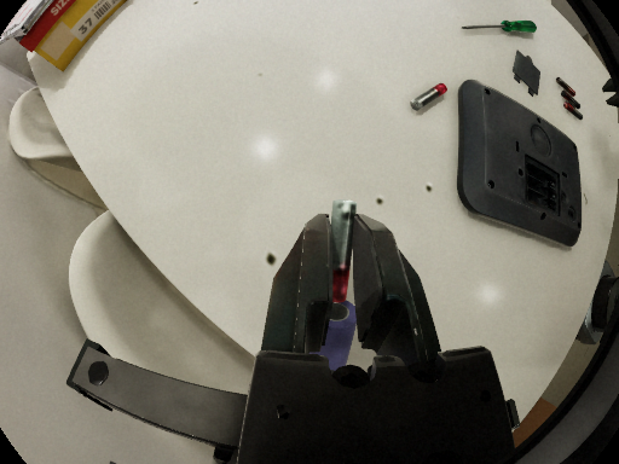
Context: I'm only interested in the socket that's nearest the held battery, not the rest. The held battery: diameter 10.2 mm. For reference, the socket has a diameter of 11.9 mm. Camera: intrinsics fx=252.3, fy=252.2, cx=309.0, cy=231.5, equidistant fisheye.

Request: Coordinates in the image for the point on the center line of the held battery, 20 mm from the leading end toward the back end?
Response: (339, 257)

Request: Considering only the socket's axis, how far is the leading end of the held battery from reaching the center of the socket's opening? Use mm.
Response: 5.6 mm

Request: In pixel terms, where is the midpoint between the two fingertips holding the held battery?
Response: (342, 218)

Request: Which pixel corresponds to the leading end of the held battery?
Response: (334, 301)

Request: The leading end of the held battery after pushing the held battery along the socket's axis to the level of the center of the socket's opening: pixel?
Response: (332, 311)

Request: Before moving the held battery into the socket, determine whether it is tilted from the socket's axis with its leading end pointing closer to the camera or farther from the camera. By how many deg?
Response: 17.5° closer

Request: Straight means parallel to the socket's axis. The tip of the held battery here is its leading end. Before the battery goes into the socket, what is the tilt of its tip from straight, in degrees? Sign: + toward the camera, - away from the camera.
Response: +17.5°

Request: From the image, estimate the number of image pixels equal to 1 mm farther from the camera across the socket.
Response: 1.4

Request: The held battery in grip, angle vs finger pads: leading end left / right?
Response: Left

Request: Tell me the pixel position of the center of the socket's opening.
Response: (334, 311)

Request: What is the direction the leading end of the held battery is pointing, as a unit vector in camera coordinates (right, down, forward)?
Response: [-0.09, 0.99, 0.08]

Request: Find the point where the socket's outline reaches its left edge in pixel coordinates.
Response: (321, 309)
